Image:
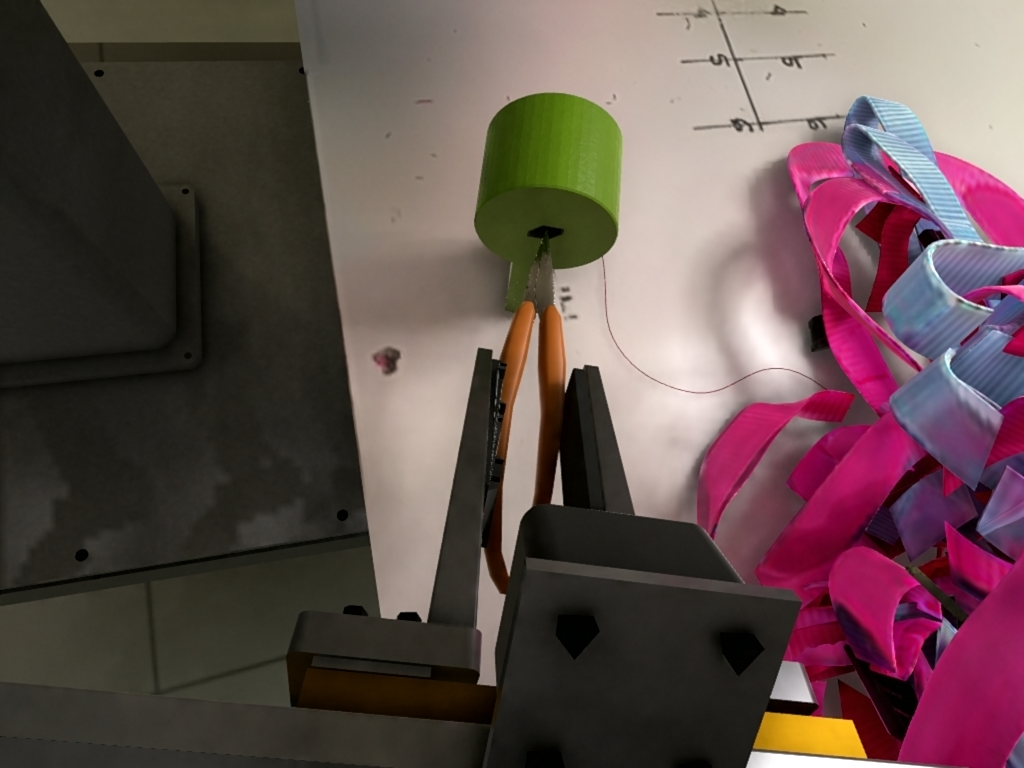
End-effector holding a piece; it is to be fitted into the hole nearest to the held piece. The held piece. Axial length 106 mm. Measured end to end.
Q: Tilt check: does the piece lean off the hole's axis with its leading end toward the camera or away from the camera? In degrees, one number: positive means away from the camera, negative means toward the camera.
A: -0.9

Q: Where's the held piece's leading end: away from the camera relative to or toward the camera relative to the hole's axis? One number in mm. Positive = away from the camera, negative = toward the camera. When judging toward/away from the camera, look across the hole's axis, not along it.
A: -3.2

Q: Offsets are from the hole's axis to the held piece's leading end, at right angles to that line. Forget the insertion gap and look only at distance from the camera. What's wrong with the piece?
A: Too close to the camera.
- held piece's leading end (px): (546, 229)
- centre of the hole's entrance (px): (545, 232)
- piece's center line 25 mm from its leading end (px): (538, 303)
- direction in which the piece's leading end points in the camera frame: [0.11, -0.94, 0.32]
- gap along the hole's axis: 1.0 mm
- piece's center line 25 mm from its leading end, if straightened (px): (539, 302)
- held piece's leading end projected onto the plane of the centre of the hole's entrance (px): (546, 226)
